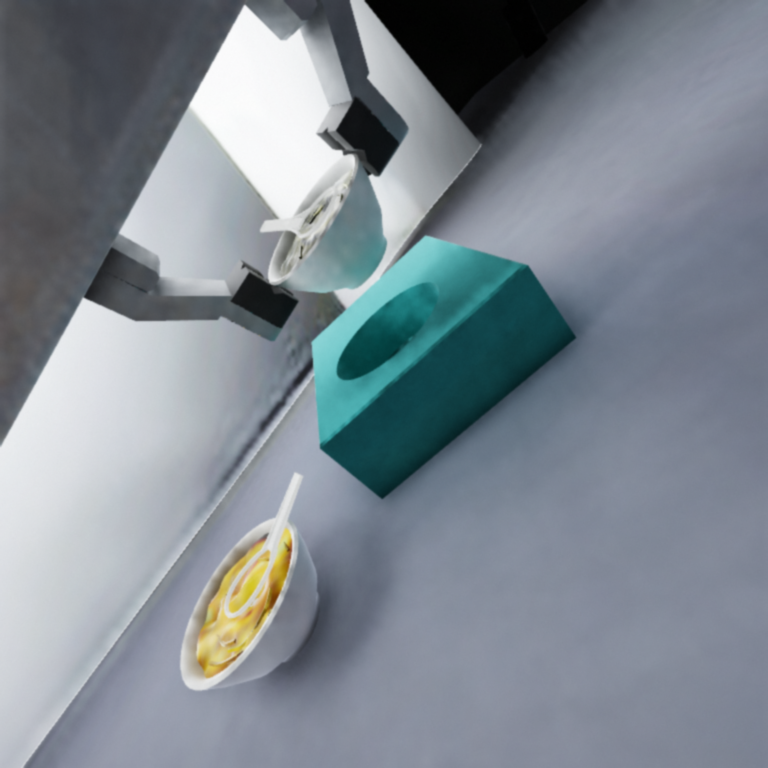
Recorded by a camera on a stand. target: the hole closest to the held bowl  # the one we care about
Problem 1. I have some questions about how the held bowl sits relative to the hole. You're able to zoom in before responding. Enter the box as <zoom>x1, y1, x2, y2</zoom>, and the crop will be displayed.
<zoom>240, 130, 530, 420</zoom>
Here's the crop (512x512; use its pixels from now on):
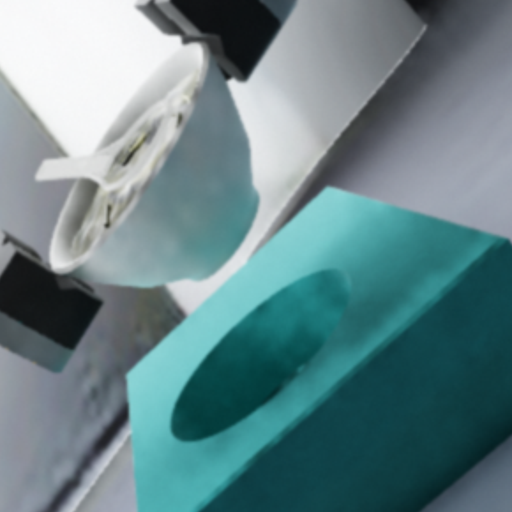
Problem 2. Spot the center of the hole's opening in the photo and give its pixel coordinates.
(255, 352)
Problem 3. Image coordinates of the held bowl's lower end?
(222, 234)
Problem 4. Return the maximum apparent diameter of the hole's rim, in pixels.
238 px
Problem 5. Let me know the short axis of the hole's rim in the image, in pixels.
78 px
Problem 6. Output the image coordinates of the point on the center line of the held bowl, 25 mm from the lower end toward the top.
(103, 144)
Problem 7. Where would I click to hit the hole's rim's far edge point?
(235, 325)
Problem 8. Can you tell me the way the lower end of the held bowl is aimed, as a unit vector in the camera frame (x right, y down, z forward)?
[0.73, 0.42, 0.53]
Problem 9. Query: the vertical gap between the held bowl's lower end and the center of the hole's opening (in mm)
18.0 mm
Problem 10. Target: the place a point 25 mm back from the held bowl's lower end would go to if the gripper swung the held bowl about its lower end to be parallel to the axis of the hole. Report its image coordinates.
(120, 118)
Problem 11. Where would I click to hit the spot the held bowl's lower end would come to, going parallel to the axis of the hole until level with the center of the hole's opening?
(286, 307)
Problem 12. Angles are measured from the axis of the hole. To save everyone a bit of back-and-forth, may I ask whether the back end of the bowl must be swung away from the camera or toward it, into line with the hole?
Away
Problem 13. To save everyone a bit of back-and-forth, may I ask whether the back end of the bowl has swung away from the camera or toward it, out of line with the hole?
Toward
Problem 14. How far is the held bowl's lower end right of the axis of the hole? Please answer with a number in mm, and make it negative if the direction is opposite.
9.6
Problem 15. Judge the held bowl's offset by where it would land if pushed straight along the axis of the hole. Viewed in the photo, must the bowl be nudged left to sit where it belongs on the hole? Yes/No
Yes
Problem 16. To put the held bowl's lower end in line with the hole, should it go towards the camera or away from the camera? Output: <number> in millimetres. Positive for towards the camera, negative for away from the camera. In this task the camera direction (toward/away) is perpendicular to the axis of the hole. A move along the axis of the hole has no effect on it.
7.1
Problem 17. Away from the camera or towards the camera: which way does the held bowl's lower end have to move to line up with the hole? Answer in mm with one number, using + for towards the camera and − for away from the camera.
7.1
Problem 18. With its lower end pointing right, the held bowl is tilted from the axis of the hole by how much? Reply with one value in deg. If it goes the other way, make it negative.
11
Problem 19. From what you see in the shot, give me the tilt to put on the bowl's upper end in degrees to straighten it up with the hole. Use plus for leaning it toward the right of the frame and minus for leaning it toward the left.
11°
